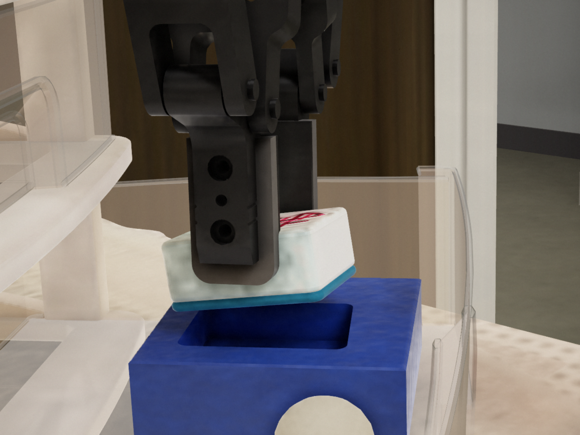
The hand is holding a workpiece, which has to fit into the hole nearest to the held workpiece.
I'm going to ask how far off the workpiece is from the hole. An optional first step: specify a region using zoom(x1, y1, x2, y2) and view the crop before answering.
zoom(130, 115, 450, 435)
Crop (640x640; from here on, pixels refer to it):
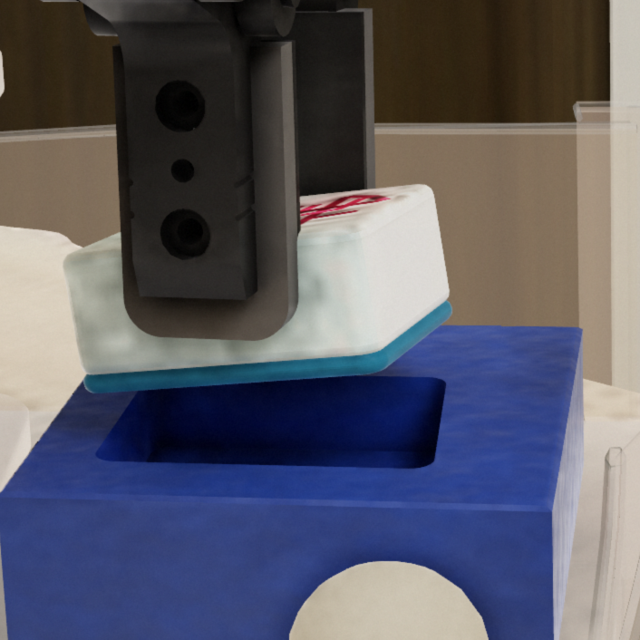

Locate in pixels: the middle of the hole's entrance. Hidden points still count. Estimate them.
(281, 417)

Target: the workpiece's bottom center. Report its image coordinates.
(277, 354)

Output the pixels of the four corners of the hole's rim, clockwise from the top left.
(149, 371), (457, 377), (430, 469), (90, 460)

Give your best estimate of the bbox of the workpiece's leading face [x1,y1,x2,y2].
[78, 314, 468, 397]

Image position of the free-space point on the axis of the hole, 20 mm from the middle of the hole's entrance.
(275, 278)

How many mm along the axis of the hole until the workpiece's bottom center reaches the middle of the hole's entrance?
9.0 mm

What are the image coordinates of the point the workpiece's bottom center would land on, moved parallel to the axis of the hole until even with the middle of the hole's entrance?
(280, 416)

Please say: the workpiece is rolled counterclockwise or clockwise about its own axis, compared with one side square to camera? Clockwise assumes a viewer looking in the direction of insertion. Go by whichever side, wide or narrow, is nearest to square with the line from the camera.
clockwise

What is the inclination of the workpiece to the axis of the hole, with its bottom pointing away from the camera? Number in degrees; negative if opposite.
-8

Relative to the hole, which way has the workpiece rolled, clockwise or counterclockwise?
clockwise

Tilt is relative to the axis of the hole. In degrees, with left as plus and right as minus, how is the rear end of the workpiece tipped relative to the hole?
+7°

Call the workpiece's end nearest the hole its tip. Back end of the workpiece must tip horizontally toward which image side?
Right

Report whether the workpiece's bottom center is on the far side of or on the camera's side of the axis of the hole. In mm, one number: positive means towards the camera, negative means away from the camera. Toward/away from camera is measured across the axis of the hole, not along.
-0.5

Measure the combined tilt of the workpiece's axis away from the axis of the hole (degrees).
11
